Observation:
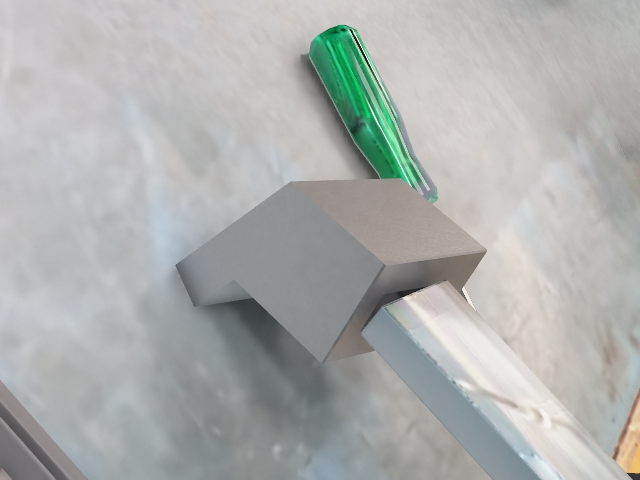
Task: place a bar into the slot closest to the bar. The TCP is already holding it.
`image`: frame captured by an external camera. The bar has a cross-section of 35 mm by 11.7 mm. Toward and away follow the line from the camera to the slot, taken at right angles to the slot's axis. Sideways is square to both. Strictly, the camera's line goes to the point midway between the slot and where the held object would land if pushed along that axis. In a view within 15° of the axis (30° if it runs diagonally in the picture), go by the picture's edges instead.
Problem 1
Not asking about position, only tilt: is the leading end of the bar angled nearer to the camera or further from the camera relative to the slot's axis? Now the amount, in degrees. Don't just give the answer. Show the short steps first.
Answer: If it were straight, the bar would be seen about 70° from end-on
It's seen about 76° from end-on
Its tail end leans 76 - 70 = 6° further from the camera, so its leading end points nearer to the camera
=> nearer, 6 degrees

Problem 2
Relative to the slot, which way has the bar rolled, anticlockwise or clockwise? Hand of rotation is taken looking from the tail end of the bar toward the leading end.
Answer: anticlockwise

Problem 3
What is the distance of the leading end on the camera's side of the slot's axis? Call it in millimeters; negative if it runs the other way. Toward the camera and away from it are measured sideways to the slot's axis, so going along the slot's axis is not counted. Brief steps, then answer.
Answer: Leading end at x=402, y=303, slot at x=405, y=306
Gap along the axis ≈ 2.1 mm
Pushed straight in, it lands at x=397, y=298
Its miss has a component of 11.4 px nearer to the camera
Scale that way ≈ 1.24 px/mm
Offset = 11.4 / 1.24 = 9.2 mm
=> 9.2

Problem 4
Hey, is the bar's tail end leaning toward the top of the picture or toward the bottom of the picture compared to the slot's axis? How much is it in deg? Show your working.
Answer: Leading end at x=402, y=303
50 mm back along its center line: x=528, y=441
If it were straight, that would be at x=539, y=425
The difference has a component of 19.6 px toward the bottom of the picture
At about 3.86 px/mm, that's 19.6 / 3.86 = 5.1 mm
Its tail end leans asin(5.1 / 50) = 6° that way, so its leading end points toward the top of the picture
=> down, 6 degrees
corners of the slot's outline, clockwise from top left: x=383, y=294, x=449, y=282, x=425, y=318, x=359, y=332
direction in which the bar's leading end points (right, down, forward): [-0.63, -0.70, 0.32]
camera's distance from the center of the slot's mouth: 35.3 cm
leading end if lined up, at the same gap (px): x=411, y=311
